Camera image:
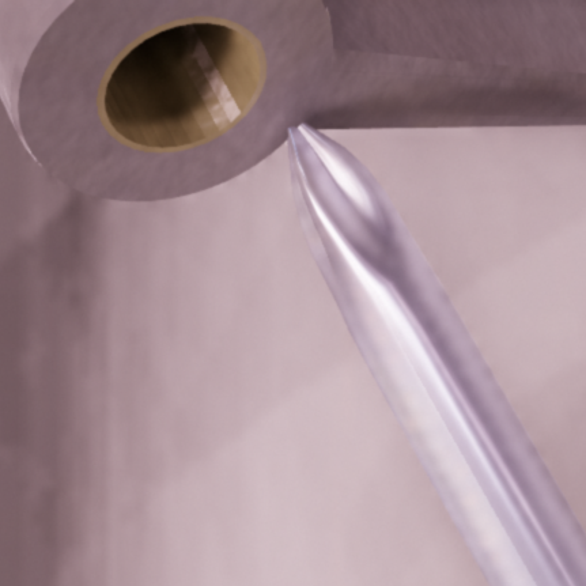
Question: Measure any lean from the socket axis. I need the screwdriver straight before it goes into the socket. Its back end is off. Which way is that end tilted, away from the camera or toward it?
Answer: Away from the camera.
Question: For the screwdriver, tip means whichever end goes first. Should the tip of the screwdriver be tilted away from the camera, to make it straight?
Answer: Yes
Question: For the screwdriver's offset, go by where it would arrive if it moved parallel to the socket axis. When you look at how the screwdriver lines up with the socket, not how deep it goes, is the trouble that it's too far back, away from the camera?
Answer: Yes
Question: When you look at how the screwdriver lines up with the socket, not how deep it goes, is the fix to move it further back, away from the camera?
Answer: No
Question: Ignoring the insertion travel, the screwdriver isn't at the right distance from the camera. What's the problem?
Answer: It's too far from the camera.
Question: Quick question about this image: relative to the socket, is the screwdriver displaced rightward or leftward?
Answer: It's displaced rightward.
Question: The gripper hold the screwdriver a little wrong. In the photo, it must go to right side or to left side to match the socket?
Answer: Left side
